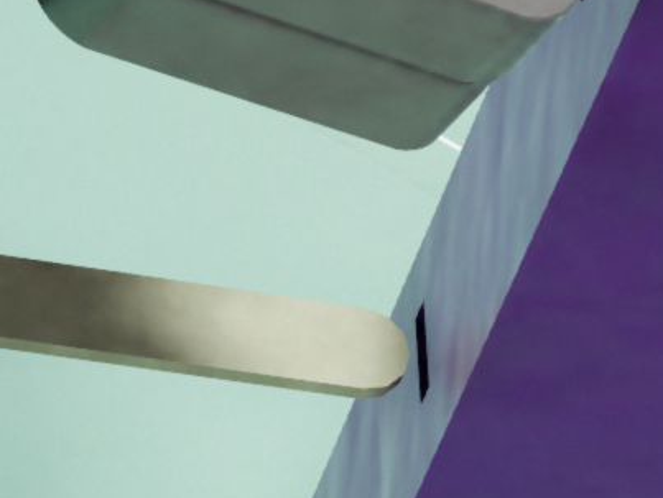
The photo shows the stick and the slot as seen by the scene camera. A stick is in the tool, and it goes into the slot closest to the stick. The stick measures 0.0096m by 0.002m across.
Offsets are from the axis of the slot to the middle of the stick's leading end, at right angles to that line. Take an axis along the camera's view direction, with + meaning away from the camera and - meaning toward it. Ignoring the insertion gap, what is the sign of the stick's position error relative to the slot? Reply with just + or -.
-
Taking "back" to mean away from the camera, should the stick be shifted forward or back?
back
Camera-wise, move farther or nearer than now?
Farther
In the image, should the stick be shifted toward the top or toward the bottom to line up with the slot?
Toward the top
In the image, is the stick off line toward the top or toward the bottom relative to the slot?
Toward the bottom
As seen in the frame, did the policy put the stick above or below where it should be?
Below
